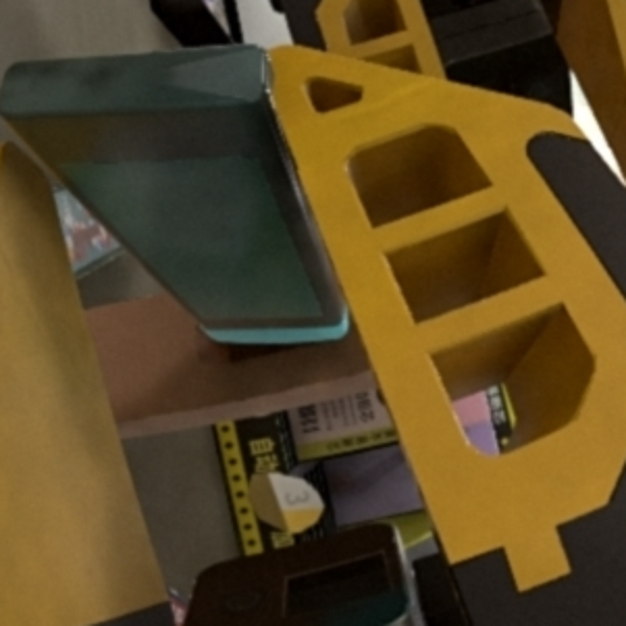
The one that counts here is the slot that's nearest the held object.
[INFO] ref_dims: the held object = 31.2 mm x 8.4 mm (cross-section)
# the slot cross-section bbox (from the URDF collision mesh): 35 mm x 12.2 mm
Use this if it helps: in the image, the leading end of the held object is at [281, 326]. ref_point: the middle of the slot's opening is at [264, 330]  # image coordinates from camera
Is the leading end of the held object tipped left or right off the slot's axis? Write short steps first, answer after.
Leading end at [281, 326]
50 mm back along its center line: [239, 262]
If it were straight, that would be at [211, 281]
The difference has a component of 27.1 px right
At about 5.56 px/mm, that's 27.1 / 5.56 = 4.9 mm
Its back end leans asin(4.9 / 50) = 6° that way, so its leading end points left
=> Left
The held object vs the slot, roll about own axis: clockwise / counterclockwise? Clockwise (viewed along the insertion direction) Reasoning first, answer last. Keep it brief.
Across its leading end, its midline runs from [236, 327] to [326, 325]
Matched to the slot, that would run from [237, 335] to [325, 317]
So it's rolled about 11° clockwise
=> Clockwise
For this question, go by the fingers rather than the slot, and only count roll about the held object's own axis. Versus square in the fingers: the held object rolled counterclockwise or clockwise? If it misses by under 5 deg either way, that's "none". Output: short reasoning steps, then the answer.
Across its leading end, its midline runs from [236, 327] to [326, 325]
Square in the fingers, that would run from [238, 339] to [324, 313]
So it's rolled about 16° clockwise
=> Clockwise
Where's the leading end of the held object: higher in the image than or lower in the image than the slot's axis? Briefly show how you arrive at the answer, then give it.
Leading end at [281, 326], slot at [264, 330]
Gap along the axis ≈ 9.0 mm
Pushed straight in, it lands at [290, 332]
Its miss has a component of 3.8 px toward the bottom of the picture
Scale that way ≈ 4.04 px/mm
Offset = 3.8 / 4.04 = 0.9 mm
=> Lower
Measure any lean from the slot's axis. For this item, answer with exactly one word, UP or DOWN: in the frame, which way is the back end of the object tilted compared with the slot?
UP
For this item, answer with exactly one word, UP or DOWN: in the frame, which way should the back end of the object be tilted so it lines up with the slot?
DOWN
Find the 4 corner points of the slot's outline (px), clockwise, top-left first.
[192, 322], [330, 288], [340, 337], [199, 369]
